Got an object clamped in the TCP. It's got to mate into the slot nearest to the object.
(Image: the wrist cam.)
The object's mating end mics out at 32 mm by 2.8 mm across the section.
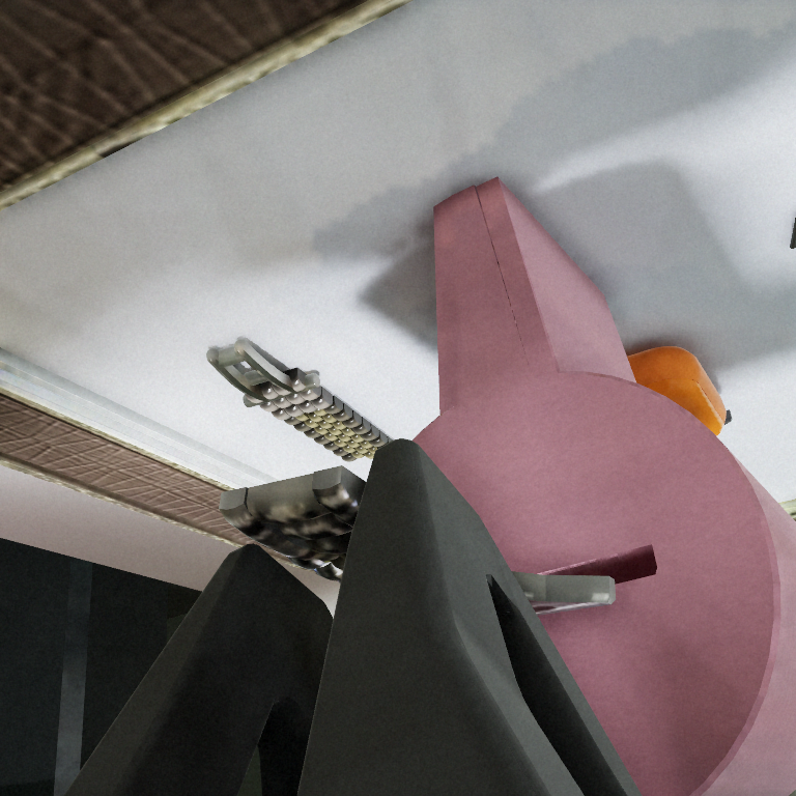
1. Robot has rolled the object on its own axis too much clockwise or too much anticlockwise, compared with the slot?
clockwise
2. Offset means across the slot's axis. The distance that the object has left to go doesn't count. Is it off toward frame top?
No
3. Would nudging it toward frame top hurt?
No
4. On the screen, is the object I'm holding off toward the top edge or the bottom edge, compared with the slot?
bottom
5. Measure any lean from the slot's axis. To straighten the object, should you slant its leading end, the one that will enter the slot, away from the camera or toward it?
away
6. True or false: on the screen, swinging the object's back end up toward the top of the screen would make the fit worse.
True
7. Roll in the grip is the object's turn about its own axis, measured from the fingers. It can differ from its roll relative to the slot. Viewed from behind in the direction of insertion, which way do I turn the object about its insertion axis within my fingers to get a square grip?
Anticlockwise
